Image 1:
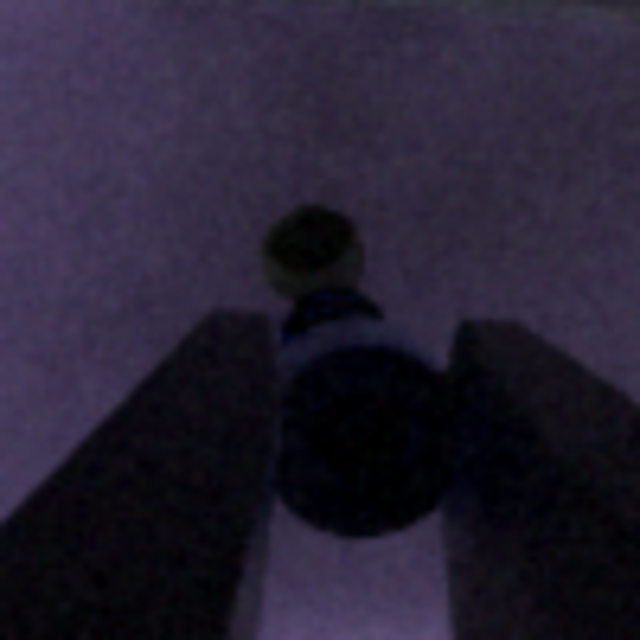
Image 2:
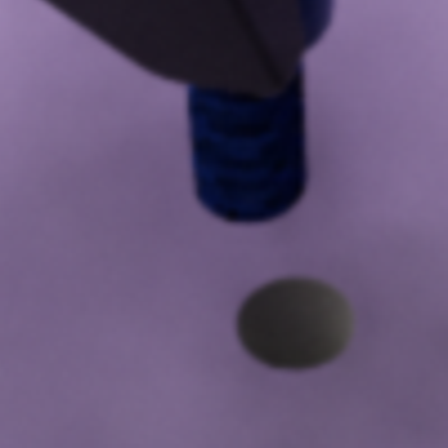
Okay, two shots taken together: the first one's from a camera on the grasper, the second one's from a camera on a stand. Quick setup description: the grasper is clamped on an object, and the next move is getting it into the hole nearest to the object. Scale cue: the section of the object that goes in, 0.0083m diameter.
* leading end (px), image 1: [334, 335]
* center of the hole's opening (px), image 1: [313, 257]
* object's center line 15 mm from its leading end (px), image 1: [345, 387]
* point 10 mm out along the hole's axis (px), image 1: [318, 282]
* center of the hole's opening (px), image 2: [295, 322]
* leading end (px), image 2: [251, 184]
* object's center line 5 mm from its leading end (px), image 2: [249, 141]
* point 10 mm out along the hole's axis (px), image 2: [291, 244]
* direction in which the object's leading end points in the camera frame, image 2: [-0.11, 0.59, 0.80]
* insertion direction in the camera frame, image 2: [-0.11, 0.59, 0.80]
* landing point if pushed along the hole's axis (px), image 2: [259, 322]
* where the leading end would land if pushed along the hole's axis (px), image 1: [323, 285]

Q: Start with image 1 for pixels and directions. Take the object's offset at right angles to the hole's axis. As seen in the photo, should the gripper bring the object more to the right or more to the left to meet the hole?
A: It should bring it more to the left.

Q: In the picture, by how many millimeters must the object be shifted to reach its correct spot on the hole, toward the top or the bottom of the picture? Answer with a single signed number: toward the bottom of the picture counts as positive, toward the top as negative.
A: -2.6 mm

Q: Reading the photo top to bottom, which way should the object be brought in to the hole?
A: Toward the top

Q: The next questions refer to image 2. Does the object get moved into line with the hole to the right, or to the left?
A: right
